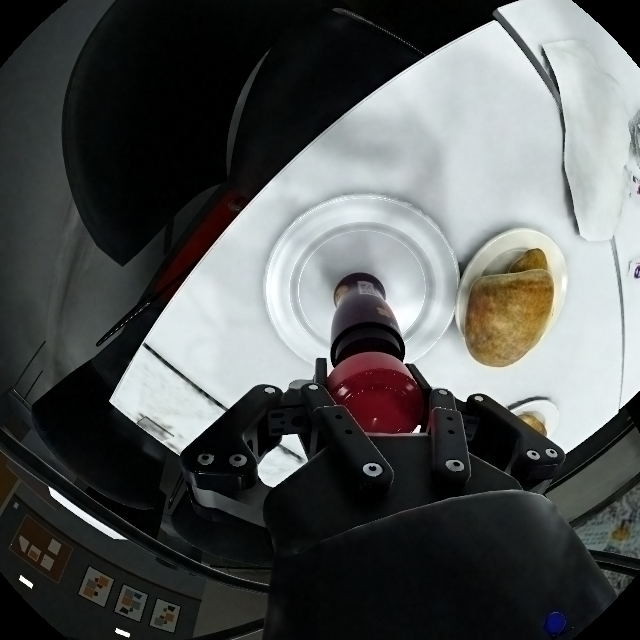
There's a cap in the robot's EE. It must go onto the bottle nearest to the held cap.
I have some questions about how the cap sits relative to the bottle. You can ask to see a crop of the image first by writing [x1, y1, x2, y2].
[300, 320, 450, 470]
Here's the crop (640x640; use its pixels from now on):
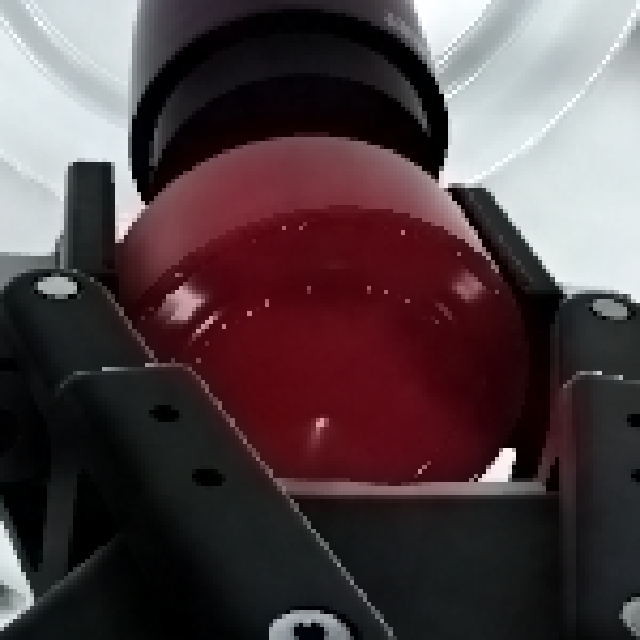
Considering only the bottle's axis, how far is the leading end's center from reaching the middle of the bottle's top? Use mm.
23.7 mm
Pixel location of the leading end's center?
(294, 312)
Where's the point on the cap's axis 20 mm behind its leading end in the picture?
(318, 400)
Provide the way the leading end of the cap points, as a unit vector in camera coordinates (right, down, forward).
[0.02, -0.27, 0.96]
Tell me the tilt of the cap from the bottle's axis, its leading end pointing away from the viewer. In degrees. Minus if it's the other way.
12
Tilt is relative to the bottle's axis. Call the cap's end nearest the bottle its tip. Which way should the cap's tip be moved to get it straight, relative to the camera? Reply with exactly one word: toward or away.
toward
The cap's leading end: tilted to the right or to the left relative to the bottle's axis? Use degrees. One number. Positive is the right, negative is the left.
-5
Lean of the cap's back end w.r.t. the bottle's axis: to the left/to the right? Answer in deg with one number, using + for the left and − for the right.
-5
